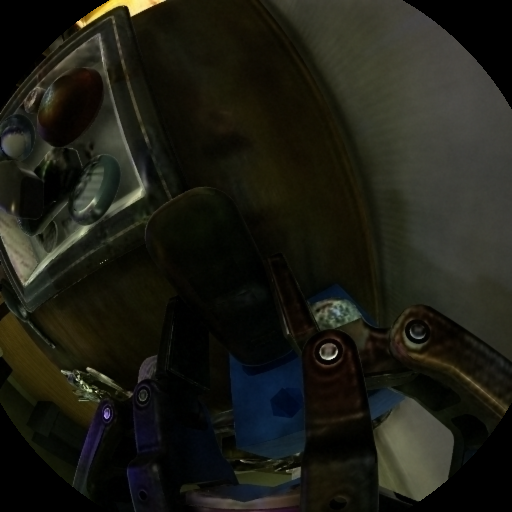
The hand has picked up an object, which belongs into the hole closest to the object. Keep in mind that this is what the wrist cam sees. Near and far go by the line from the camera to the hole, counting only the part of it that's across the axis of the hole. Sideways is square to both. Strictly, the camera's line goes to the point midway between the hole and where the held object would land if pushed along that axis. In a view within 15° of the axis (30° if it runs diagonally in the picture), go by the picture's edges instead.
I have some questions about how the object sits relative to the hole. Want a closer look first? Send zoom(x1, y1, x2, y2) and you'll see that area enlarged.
zoom(110, 190, 360, 440)
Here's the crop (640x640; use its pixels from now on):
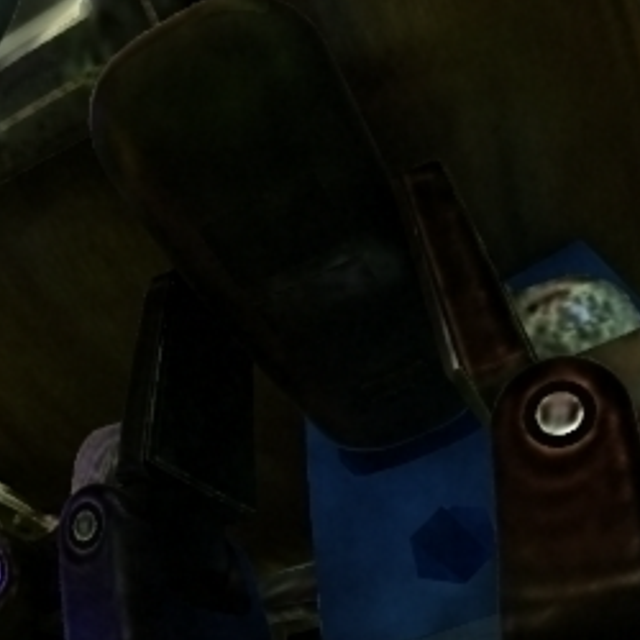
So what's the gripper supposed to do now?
Tilt the object's rear end 6° away from the viewer, pivoting on its leading end. Then guide it straight in.
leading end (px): (417, 422)
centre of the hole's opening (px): (418, 424)
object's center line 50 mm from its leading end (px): (309, 267)
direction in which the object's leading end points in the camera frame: [0.40, 0.79, 0.46]
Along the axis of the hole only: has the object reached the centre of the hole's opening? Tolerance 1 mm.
yes
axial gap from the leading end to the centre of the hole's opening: 0.9 mm
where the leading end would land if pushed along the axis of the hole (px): (418, 424)
